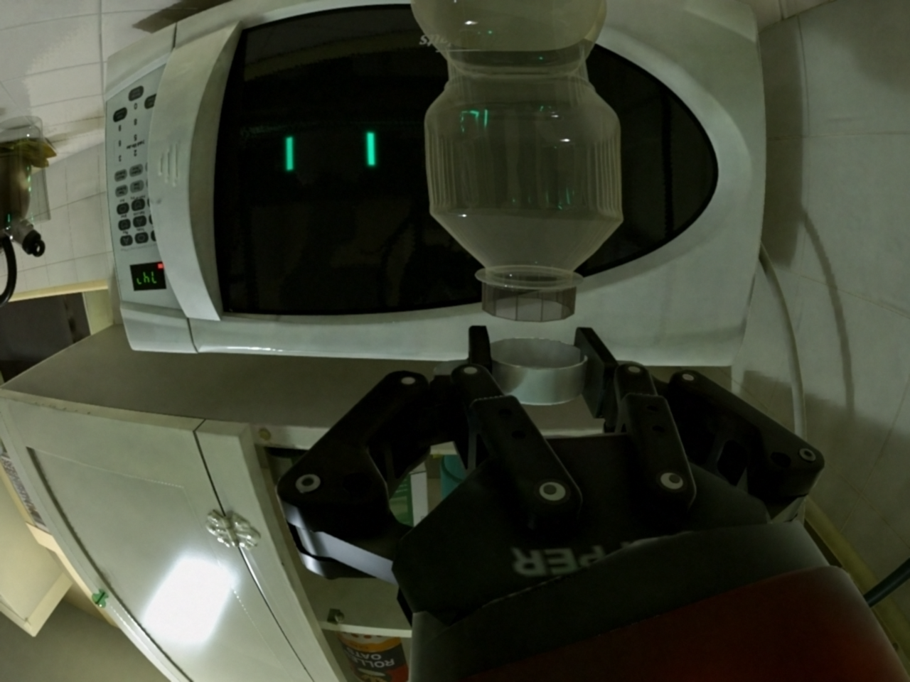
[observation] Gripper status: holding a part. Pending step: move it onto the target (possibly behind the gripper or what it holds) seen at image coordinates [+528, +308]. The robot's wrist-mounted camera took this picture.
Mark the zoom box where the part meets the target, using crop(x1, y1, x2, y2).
crop(470, 240, 650, 420)
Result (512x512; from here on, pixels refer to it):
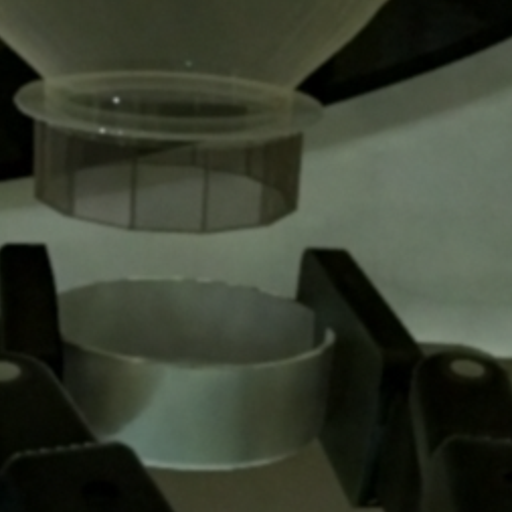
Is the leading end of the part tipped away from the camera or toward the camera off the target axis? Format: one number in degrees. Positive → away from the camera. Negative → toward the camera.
4
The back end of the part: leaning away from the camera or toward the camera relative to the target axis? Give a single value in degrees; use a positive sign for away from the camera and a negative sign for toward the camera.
-4
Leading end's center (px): (187, 317)
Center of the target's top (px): (165, 194)
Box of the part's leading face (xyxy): [39, 276, 334, 368]
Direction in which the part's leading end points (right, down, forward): [0.01, -0.96, -0.28]
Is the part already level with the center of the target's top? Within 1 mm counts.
No
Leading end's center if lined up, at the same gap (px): (159, 317)
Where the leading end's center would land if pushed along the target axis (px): (195, 194)
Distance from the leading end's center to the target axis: 0.4 cm
